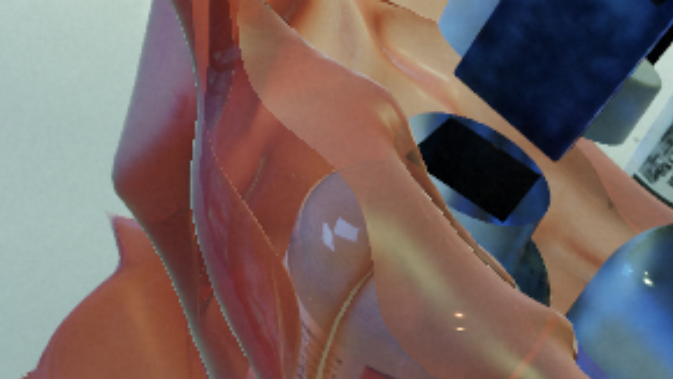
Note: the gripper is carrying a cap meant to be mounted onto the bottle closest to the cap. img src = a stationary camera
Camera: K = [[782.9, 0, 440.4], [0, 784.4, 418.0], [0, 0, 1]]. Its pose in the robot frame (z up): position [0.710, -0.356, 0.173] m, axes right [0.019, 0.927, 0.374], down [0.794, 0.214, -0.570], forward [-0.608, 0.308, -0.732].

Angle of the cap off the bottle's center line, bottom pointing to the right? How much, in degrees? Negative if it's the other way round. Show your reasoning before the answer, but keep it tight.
Bottom at (534, 79)
10 mm back along its center line: (566, 26)
If it were straight, that would be at (561, 27)
The difference has a component of 3.4 px to the right
At about 5.86 px/mm, that's 3.4 / 5.86 = 0.6 mm
Its top leans asin(0.6 / 10) = 3° that way, so its bottom points to the left
Answer: -3

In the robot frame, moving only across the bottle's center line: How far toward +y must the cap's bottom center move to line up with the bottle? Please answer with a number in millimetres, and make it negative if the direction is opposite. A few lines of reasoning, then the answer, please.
Move to the right ≈ -2.2 mm, along [0.32, 0.95, 0.00]
Move away from the viewer ≈ -10.1 mm, along [-0.95, 0.32, 0.00]
y: -2.2 × 0.95 + -10.1 × 0.32 = -5.3 mm
Answer: -5.3

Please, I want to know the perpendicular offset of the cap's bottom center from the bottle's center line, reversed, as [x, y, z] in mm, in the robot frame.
[8.9, -5.4, 0.0]

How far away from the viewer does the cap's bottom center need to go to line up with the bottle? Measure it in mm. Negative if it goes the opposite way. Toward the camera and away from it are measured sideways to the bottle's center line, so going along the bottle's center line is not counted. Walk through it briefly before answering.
Bottom at (534, 79), bottle at (476, 166)
Gap along the axis ≈ 15.0 mm
Pushed straight on, it lands at (499, 147)
Its miss has a component of 27.7 px away from the viewer
Scale that way ≈ 2.73 px/mm
Offset = 27.7 / 2.73 = 10.1 mm
Answer: -10.1

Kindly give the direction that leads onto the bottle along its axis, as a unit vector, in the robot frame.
[0.00, 0.00, -1.00]

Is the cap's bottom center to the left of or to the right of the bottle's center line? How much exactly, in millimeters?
right, 2.2 mm

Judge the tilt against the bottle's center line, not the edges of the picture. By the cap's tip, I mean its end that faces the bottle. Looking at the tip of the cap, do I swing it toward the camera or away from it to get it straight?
Away
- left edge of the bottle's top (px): (400, 124)
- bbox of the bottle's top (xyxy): [397, 111, 549, 226]
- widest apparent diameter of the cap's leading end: 222 px
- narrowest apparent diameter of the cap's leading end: 51 px
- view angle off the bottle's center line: 60°
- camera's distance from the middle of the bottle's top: 15.2 cm
